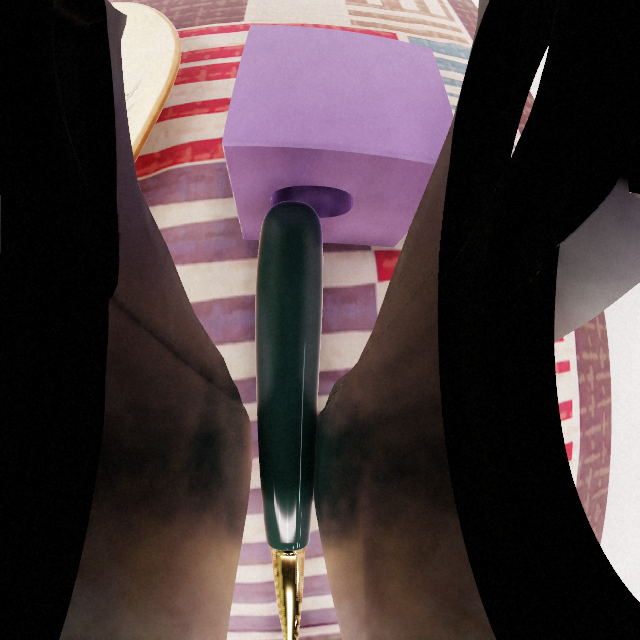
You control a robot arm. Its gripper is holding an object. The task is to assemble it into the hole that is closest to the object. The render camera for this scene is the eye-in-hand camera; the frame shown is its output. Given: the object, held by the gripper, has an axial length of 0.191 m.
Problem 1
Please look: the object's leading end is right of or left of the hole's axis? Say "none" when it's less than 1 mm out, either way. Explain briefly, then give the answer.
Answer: Leading end at [292, 204], hole at [311, 202]
Gap along the axis ≈ 0.3 mm
Pushed straight in, it lands at [292, 203]
Its miss has a component of 19.2 px left
Scale that way ≈ 3.95 px/mm
Offset = 19.2 / 3.95 = 4.9 mm
Answer: Left

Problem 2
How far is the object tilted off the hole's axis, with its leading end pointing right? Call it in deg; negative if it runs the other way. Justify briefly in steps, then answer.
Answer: Leading end at [292, 204]
50 mm back along its center line: [287, 409]
If it were straight, that would be at [288, 409]
The difference has a component of 1.2 px left
At about 4.44 px/mm, that's 1.2 / 4.44 = 0.3 mm
Its tail end leans asin(0.3 / 50) = 0° that way
Answer: 0

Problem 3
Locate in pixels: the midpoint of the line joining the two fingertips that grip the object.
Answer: [287, 410]

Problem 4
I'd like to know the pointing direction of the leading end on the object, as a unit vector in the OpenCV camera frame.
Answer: [0.01, -0.99, 0.16]

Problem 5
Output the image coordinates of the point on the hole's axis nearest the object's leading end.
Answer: [311, 203]
